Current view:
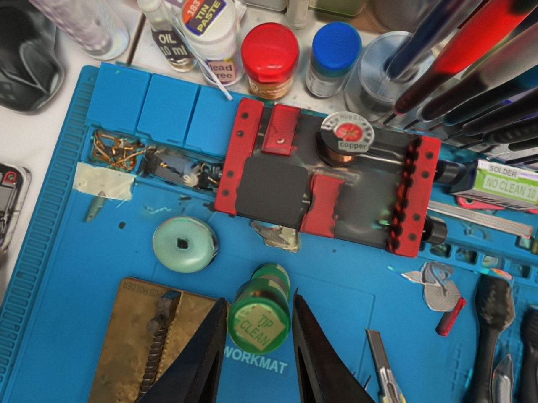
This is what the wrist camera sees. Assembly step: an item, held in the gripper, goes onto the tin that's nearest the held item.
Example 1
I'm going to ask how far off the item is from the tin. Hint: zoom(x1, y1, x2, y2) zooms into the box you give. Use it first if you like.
zoom(190, 240, 300, 350)
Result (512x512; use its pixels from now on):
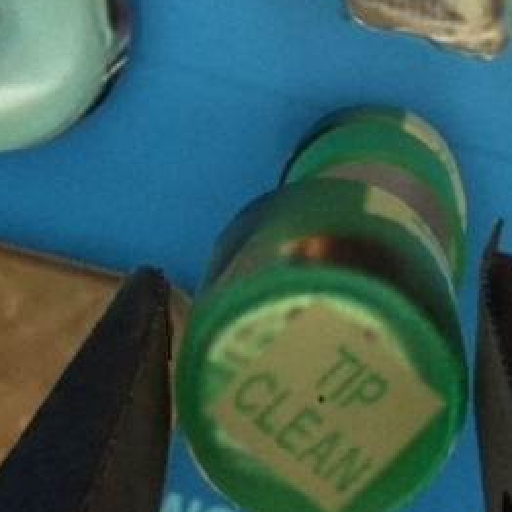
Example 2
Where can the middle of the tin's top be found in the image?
(366, 251)
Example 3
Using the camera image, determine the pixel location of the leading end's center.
(326, 303)
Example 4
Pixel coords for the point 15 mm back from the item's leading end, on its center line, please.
(322, 385)
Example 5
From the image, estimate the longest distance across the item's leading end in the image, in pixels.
256 px
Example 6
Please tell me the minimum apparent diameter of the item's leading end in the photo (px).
251 px
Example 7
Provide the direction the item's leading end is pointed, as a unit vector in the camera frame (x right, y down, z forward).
[-0.02, -0.01, 1.00]
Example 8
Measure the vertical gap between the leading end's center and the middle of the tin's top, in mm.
13.4 mm
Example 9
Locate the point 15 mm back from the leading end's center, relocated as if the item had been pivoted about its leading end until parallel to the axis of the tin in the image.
(314, 374)
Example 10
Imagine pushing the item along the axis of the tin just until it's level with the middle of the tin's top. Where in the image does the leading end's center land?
(333, 256)
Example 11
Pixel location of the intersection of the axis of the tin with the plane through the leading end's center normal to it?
(363, 299)
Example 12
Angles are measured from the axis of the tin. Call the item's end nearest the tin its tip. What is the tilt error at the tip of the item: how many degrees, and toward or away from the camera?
4° toward the camera
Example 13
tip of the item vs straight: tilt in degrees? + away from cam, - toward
-4°
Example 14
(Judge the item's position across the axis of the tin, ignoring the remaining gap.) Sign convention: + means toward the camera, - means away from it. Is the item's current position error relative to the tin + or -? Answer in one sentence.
The error is -.
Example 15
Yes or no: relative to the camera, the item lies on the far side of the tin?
Yes
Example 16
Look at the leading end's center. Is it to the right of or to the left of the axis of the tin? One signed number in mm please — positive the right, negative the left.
-4.2
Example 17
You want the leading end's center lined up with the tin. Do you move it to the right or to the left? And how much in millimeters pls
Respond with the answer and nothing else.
right, 4.2 mm
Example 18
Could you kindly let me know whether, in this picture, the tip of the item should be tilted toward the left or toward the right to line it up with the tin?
The tip should be tilted toward the right.
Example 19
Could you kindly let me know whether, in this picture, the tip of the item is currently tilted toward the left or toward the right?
The tip is tilted toward the left.
